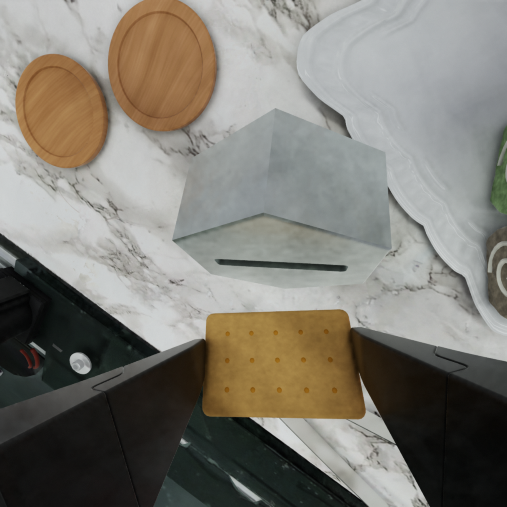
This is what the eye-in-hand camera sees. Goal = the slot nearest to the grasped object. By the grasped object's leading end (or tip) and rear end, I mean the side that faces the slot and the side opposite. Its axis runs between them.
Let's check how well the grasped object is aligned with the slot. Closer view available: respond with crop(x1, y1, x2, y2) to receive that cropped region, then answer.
crop(160, 230, 390, 460)
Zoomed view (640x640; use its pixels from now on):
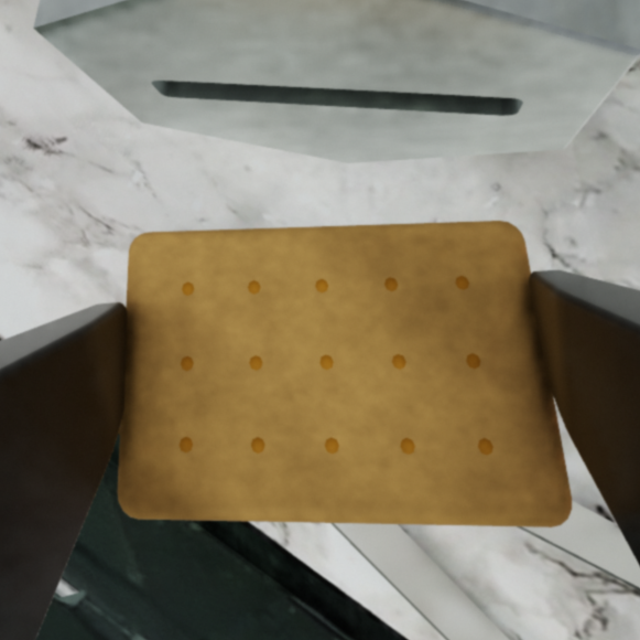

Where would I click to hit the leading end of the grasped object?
[319, 229]

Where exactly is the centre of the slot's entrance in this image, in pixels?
[328, 97]

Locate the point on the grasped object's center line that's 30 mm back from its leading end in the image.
[327, 455]

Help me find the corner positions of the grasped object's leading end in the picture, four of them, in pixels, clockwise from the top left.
[129, 230], [519, 217], [511, 228], [143, 240]

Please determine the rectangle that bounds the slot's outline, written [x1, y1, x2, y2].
[147, 79, 525, 116]

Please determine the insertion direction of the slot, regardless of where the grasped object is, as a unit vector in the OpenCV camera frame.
[0.11, -0.94, 0.34]

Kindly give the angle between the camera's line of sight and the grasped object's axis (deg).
77.8 degrees

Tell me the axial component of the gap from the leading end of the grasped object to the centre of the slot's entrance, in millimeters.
21.5 mm

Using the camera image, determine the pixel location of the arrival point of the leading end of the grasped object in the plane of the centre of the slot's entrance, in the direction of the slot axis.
[331, 93]

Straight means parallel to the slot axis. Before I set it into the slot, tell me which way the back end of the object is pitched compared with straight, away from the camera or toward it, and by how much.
Toward the camera by 4.6°

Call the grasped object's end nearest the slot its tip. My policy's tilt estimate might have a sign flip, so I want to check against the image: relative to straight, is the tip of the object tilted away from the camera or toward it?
The tip is tilted away from the camera.

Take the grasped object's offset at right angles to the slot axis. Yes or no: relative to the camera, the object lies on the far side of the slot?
No

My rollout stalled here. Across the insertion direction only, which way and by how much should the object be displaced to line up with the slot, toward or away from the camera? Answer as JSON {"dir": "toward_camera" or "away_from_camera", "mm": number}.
{"dir": "away_from_camera", "mm": 2.5}

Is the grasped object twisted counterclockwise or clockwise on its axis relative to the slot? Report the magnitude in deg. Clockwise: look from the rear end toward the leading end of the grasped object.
clockwise, 1.7 degrees

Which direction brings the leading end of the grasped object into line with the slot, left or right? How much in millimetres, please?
left, 0.3 mm

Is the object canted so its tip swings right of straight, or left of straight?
Left
